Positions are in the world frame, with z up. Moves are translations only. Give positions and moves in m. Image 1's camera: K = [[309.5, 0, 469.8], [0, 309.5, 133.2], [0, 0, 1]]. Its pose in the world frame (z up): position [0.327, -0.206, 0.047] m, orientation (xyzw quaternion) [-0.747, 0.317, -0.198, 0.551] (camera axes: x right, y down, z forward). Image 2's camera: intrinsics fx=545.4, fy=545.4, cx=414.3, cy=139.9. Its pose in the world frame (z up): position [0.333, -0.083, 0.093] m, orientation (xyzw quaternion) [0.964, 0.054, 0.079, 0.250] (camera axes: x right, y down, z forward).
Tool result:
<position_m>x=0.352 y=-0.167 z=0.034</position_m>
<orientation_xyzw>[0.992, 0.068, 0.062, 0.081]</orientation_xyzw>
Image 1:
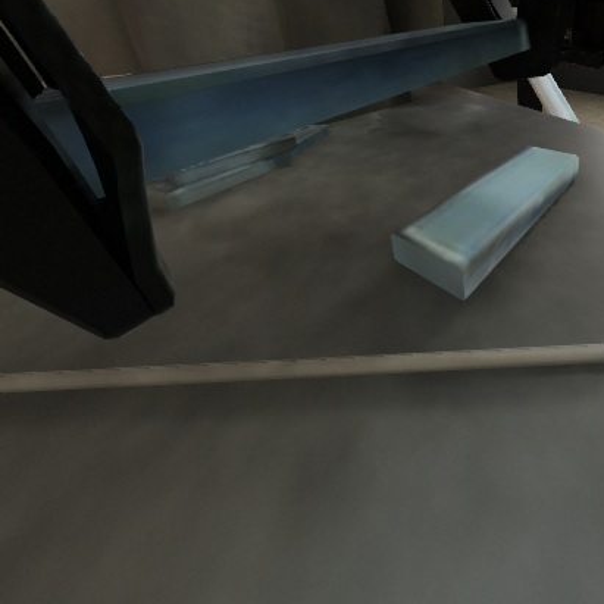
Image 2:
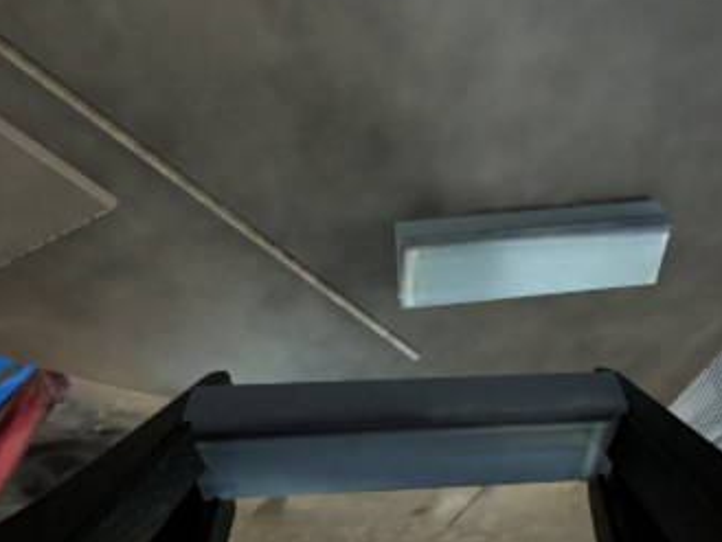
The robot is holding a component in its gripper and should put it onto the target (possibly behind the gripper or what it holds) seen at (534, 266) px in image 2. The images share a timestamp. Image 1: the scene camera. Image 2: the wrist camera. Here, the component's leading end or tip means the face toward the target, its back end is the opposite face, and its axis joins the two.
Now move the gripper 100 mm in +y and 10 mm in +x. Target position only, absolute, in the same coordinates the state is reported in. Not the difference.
x=0.362 y=-0.067 z=0.034

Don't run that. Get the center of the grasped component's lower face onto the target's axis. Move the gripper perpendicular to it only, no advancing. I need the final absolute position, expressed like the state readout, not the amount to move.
x=0.383 y=-0.164 z=0.034
